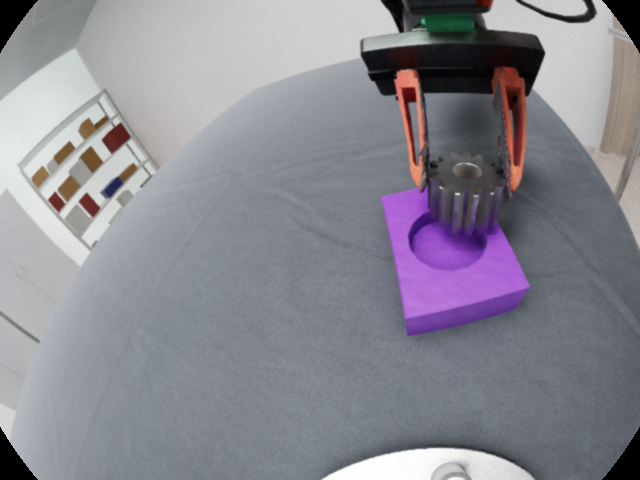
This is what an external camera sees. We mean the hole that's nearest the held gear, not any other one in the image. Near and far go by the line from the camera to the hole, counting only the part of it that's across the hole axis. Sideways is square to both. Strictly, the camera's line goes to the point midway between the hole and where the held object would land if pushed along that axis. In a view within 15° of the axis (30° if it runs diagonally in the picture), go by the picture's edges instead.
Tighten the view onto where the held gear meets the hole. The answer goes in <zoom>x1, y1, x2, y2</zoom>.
<zoom>370, 150, 530, 310</zoom>
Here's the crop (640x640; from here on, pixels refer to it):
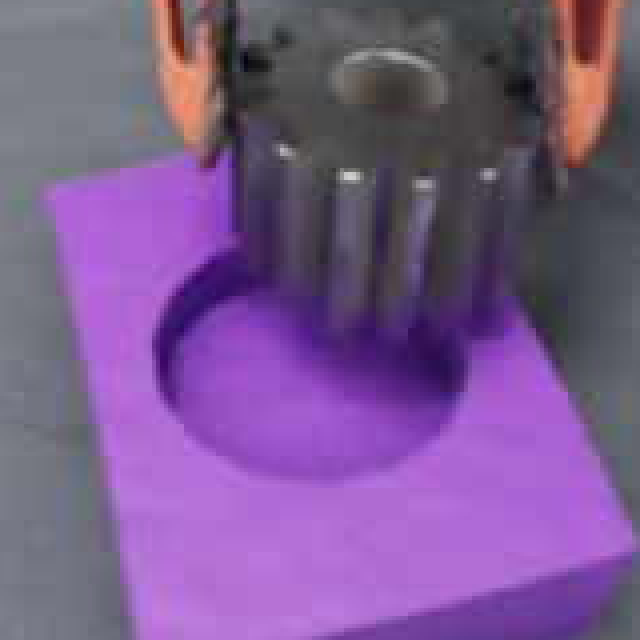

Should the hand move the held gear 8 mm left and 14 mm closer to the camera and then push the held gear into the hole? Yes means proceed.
No. Tilt the held gear's tail end 2° left and 4° closer to the camera, pivoting on its leading end. Then make that move, and guide it straight in.
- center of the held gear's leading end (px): (374, 237)
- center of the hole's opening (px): (310, 344)
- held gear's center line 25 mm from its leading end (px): (388, 87)
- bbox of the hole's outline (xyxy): [153, 232, 467, 483]
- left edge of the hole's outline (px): (154, 331)
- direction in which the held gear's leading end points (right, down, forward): [0.28, 0.68, 0.67]
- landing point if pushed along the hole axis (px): (372, 275)
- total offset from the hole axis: 17 mm
